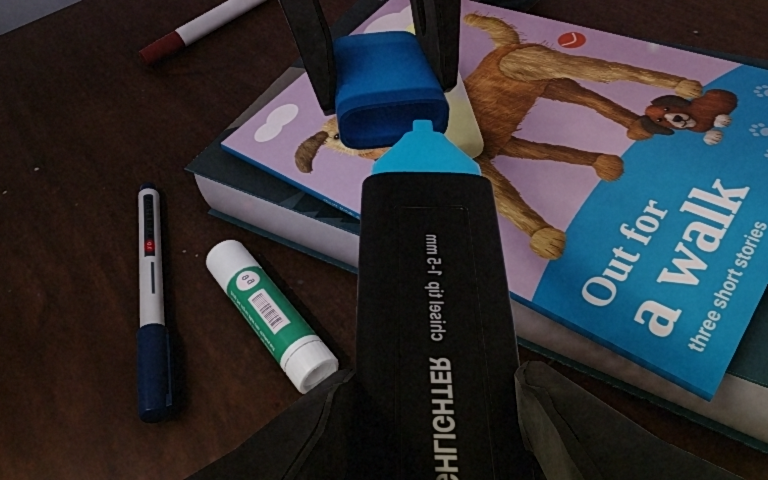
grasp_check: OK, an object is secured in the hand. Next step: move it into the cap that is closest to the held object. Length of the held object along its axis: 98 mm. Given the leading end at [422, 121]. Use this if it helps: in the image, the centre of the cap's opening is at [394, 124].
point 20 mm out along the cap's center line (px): [411, 182]
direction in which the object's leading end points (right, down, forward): [0.01, -0.75, 0.66]
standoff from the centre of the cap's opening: 1.2 mm
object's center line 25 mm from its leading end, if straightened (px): [447, 195]
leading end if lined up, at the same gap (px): [395, 127]
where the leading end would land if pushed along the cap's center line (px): [421, 118]
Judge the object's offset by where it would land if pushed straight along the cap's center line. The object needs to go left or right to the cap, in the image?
Left
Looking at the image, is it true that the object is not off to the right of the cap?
No
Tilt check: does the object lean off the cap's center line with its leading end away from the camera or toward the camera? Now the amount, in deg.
away, 4°
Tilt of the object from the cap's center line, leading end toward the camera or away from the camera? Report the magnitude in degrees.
away, 4°
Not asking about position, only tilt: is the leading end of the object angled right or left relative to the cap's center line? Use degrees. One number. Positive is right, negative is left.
+10
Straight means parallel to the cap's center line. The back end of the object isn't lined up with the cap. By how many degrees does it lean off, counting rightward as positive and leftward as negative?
-10°
